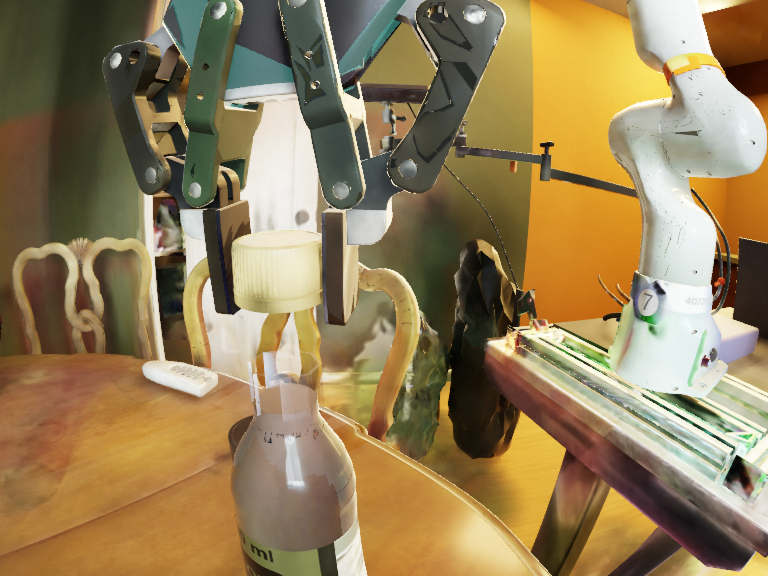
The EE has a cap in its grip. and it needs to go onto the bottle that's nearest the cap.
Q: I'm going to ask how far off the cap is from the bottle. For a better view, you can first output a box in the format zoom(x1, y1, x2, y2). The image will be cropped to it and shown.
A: zoom(170, 200, 370, 400)
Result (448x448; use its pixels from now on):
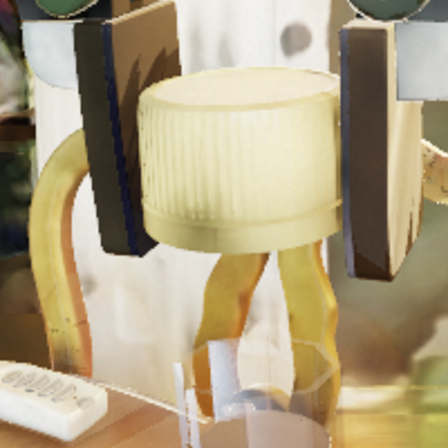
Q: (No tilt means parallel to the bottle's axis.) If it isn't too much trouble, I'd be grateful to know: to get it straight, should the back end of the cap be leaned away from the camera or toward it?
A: Away
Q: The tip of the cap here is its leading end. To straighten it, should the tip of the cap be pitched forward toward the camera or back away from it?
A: The tip should be pitched forward toward the camera.
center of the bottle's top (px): [256, 364]
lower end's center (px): [250, 213]
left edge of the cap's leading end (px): [144, 220]
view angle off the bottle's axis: 66°
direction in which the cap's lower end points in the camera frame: [-0.02, 0.95, 0.32]
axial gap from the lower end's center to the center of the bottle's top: 25.4 mm
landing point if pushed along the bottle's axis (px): [256, 364]
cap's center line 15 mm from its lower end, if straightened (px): [248, 117]
